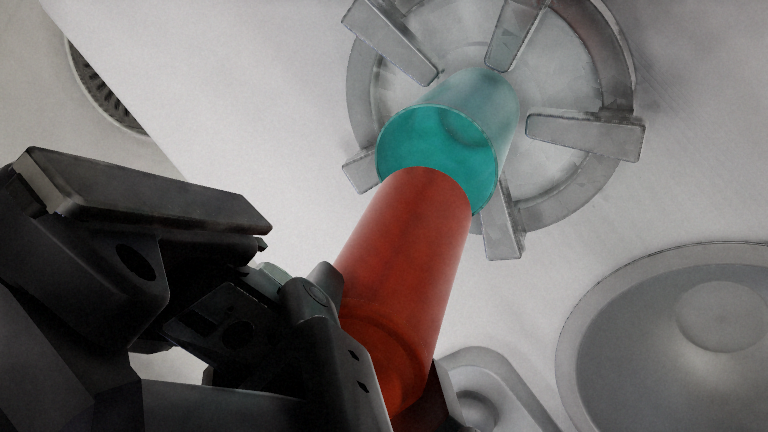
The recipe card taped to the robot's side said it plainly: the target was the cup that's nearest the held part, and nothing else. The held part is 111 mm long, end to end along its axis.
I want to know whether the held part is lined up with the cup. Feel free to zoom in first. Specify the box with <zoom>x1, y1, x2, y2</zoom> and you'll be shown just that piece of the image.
<zoom>260, 40, 610, 390</zoom>
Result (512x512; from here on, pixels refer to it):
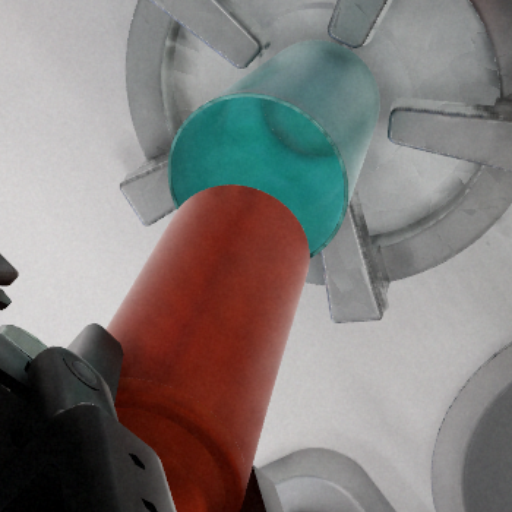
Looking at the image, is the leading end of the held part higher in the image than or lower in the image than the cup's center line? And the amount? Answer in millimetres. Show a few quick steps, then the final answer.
Leading end at [237, 251], cup at [254, 184]
Gap along the axis ≈ 22.2 mm
Pushed straight in, it lands at [263, 213]
Its miss has a component of 27.5 px toward the bottom of the picture
Scale that way ≈ 3.59 px/mm
Offset = 27.5 / 3.59 = 7.7 mm
=> 7.7 mm lower
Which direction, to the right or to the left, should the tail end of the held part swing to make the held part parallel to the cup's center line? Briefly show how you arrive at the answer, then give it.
Leading end at [237, 251]
50 mm back along its center line: [188, 365]
If it were straight, that would be at [158, 363]
The difference has a component of 29.6 px to the right
At about 4.89 px/mm, that's 29.6 / 4.89 = 6.1 mm
Its tail end leans asin(6.1 / 50) = 7° that way, so its leading end points to the left
=> left
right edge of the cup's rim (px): [344, 198]
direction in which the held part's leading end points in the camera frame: [0.24, -0.45, 0.86]
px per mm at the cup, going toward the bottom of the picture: 3.6
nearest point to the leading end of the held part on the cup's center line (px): [227, 221]
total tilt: 7 degrees
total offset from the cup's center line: 8.1 mm
